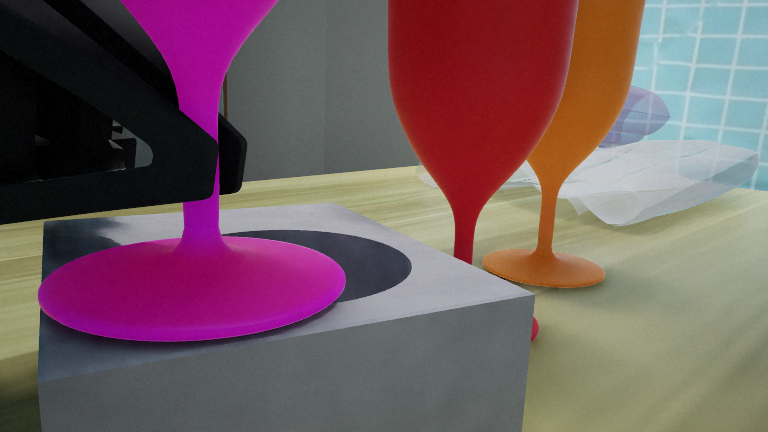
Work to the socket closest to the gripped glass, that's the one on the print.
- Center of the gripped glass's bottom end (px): [202, 282]
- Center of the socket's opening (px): [284, 260]
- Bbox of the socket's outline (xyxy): [147, 230, 411, 307]
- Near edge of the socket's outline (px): [294, 306]
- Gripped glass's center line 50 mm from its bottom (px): [198, 89]
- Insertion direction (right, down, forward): [-0.04, 0.98, 0.21]
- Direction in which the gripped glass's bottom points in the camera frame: [-0.04, 0.98, 0.22]
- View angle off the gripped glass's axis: 71°
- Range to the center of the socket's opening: 18.6 cm
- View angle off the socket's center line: 73°
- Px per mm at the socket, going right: 3.3
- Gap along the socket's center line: 1 mm
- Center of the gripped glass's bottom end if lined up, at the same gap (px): [284, 256]
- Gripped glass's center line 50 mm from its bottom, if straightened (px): [197, 89]
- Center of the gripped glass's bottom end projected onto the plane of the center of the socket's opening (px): [202, 286]
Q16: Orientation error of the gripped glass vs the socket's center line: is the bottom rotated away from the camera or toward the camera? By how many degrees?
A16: 0°
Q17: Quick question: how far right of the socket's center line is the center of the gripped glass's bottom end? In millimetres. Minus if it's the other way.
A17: -23
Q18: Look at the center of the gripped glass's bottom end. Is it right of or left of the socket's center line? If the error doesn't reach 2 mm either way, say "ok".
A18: Left
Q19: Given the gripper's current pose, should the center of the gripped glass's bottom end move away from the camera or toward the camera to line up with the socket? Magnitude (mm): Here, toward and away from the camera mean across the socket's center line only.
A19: Away, 22 mm
